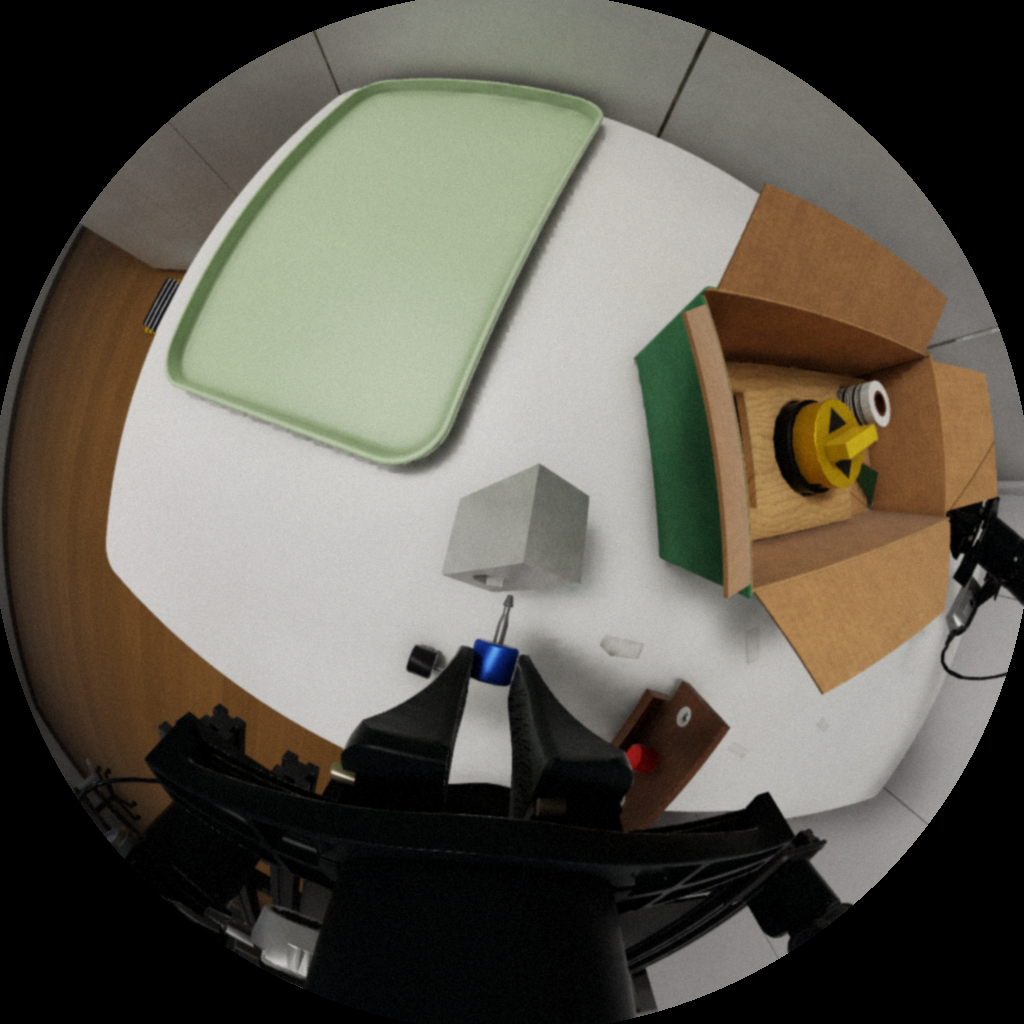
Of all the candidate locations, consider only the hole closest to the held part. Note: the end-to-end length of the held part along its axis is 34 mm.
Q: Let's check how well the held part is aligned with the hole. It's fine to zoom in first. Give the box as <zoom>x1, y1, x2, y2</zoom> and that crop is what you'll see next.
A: <zoom>390, 570, 560, 740</zoom>
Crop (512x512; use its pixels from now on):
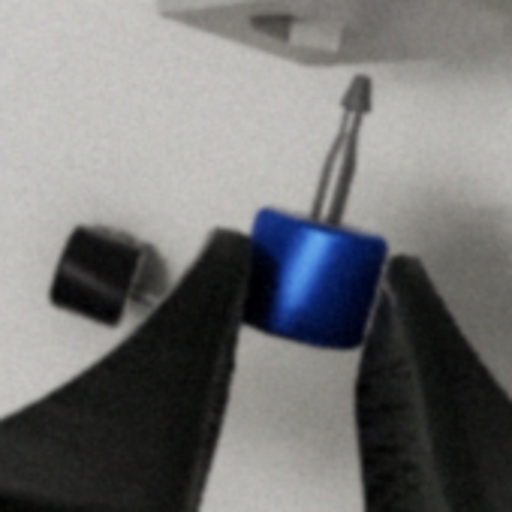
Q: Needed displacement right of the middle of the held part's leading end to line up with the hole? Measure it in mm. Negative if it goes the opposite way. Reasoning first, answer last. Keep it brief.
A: Leading end at (363, 75), hole at (313, 34)
Gap along the axis ≈ 3.4 mm
Pushed straight in, it lands at (368, 50)
Its miss has a component of 57.0 px right
Scale that way ≈ 7.82 px/mm
Offset = 57.0 / 7.82 = 7.3 mm
So: -7.3
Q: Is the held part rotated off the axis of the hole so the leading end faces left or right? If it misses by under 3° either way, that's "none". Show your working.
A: Leading end at (363, 75)
30 mm back along its center line: (303, 298)
If it were straight, that would be at (321, 304)
The difference has a component of 18.8 px left
At about 8.01 px/mm, that's 18.8 / 8.01 = 2.3 mm
Its tail end leans asin(2.3 / 30) = 4° that way, so its leading end points right
So: Right
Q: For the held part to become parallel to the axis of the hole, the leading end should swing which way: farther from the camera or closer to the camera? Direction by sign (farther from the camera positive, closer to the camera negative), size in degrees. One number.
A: 6
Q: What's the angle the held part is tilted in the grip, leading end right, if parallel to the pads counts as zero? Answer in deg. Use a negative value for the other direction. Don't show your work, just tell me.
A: 6
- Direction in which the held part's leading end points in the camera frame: [0.25, -0.92, 0.30]
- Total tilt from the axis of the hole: 8°
